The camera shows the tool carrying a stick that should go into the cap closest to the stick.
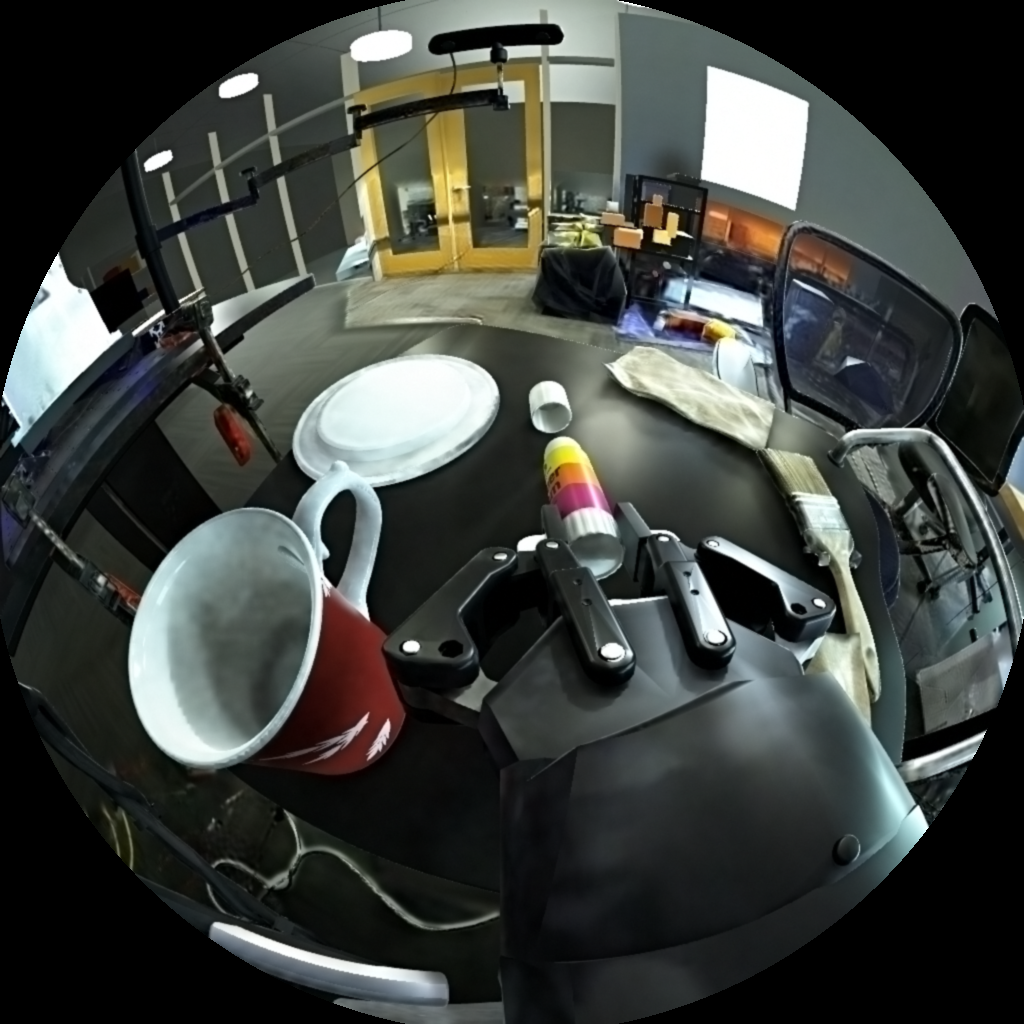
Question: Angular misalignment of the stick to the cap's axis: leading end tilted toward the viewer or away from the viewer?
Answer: Away
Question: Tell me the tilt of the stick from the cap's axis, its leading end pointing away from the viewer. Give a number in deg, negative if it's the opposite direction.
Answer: 17
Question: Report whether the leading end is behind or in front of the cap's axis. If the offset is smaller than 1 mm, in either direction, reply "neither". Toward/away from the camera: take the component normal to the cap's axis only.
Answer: Behind
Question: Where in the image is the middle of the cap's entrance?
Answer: [551, 417]
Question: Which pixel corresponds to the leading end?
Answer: [562, 452]
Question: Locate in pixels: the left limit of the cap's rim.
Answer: [533, 421]
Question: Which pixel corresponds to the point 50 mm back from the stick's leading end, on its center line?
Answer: [574, 490]
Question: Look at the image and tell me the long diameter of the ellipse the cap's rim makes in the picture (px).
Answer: 37 px
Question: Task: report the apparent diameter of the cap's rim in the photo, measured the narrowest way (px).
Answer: 29 px
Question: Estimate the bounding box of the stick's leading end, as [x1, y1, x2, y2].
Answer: [544, 436, 579, 467]
